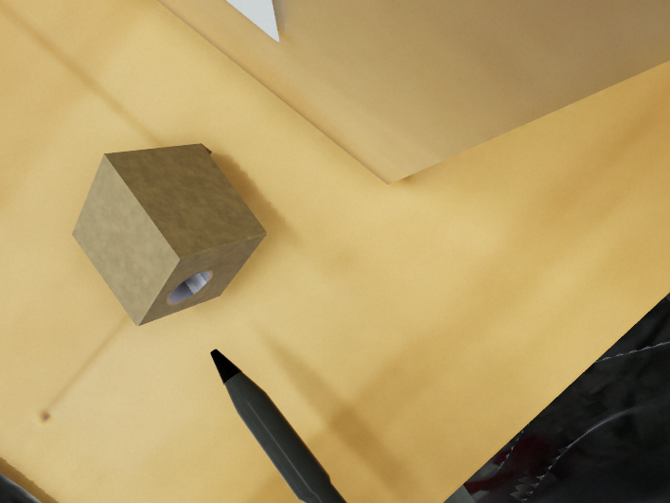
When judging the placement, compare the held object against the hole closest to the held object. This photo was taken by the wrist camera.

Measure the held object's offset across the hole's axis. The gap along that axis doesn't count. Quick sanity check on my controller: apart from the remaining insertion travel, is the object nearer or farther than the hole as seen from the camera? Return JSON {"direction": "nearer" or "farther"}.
{"direction": "farther"}
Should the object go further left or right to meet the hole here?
right
